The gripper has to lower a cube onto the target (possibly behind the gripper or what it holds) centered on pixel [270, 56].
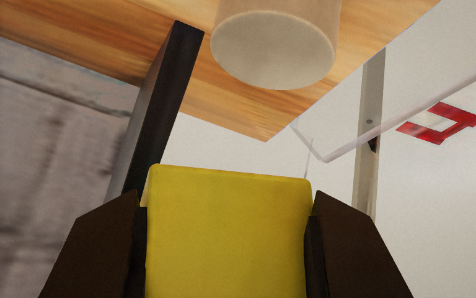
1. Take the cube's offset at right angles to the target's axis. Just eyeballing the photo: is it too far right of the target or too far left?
It's too far left.

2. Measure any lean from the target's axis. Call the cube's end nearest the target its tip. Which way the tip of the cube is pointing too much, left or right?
It points too much to the left.

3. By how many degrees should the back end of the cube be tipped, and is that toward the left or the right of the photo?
11°, toward the left.

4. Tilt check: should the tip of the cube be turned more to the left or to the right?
right

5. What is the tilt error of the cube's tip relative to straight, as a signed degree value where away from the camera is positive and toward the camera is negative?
+5°

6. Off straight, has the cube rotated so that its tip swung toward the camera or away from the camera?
Away from the camera

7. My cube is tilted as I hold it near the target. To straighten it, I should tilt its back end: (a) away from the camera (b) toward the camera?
a

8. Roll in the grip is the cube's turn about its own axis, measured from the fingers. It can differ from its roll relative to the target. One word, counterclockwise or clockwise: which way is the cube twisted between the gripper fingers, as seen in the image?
clockwise

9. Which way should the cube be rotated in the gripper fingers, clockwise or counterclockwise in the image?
Counterclockwise

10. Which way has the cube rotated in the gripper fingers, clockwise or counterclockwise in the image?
Clockwise
